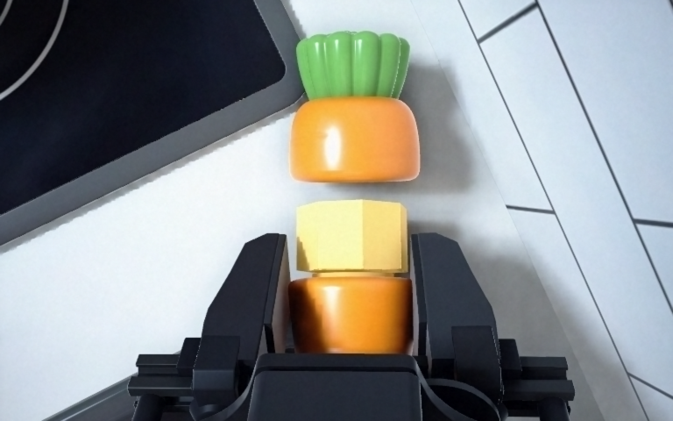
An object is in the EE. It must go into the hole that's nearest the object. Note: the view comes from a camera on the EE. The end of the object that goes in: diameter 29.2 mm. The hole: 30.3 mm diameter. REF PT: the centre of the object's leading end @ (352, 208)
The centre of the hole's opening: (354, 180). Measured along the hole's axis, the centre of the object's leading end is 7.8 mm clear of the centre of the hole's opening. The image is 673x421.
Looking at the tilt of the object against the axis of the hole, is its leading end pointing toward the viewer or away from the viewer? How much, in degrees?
Away, 12°
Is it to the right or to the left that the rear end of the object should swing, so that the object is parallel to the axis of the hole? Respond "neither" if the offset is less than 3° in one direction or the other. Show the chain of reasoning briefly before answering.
Leading end at (352, 208)
30 mm back along its center line: (353, 315)
If it were straight, that would be at (353, 312)
The difference has a component of 0.7 px to the left
At about 3.55 px/mm, that's 0.7 / 3.55 = 0.2 mm
Its rear end leans asin(0.2 / 30) = 0° that way
Final answer: neither
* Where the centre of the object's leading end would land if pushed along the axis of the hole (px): (351, 180)
